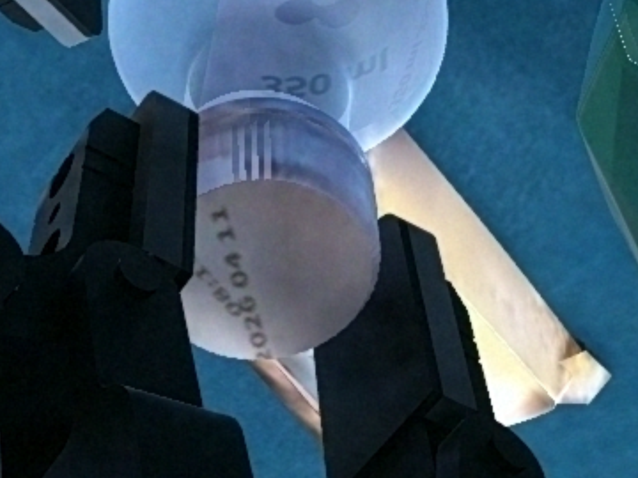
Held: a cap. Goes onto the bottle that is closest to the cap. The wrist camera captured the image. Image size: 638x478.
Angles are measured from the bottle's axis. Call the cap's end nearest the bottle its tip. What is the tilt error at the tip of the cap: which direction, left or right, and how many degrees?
Left, 5°
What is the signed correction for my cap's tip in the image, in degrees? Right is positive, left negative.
5°
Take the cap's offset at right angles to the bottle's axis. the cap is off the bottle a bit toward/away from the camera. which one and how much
away, 2.0 mm
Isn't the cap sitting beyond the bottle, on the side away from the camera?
Yes
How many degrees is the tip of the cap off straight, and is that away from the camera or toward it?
6°, away from the camera
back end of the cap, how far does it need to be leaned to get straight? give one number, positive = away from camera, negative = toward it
+6°
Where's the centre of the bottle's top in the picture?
[260, 159]
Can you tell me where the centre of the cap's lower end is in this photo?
[258, 195]
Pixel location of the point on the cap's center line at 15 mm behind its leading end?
[263, 260]
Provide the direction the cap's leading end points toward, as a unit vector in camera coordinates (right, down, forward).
[-0.02, -0.46, 0.89]
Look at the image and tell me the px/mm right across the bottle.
6.9
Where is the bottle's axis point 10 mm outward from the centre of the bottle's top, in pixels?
[257, 204]
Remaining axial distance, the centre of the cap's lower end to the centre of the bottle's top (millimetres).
5.8 mm
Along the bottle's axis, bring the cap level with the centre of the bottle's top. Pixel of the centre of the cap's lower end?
[260, 170]
